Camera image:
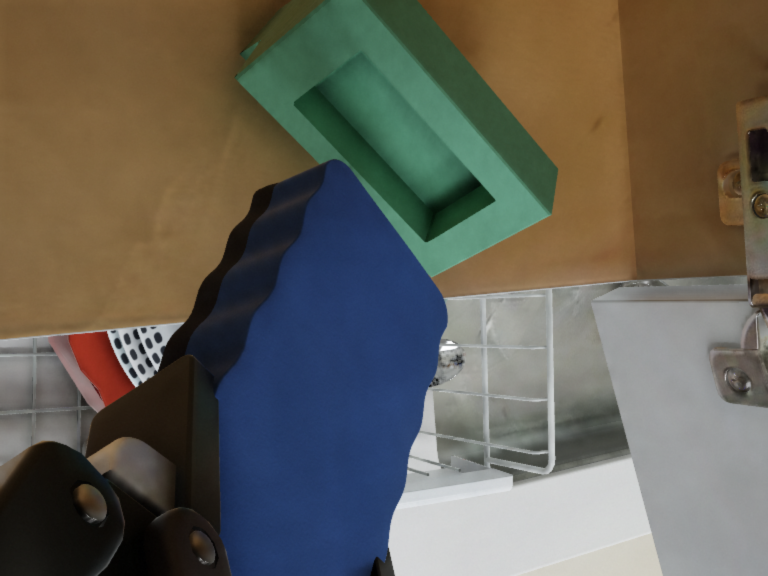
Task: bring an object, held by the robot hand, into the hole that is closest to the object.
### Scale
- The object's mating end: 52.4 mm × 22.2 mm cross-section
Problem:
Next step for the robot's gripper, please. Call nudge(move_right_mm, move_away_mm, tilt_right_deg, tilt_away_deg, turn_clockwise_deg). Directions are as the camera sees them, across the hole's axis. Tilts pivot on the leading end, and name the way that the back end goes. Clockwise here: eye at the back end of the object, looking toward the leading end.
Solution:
nudge(-0.3, 3.9, 1, -1, -10)

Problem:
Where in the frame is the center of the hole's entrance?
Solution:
[396, 154]

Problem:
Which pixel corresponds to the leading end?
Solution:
[361, 245]

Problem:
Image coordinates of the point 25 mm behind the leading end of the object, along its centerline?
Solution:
[331, 318]

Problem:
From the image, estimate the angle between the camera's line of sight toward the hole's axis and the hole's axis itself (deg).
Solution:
35.9 degrees

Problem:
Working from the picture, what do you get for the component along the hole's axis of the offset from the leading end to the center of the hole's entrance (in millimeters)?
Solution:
44.7 mm

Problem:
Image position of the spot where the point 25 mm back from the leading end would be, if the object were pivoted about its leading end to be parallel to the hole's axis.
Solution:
[333, 316]

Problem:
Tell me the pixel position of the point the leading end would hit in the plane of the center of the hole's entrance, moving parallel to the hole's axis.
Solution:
[401, 143]

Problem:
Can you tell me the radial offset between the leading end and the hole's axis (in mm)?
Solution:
3.9 mm
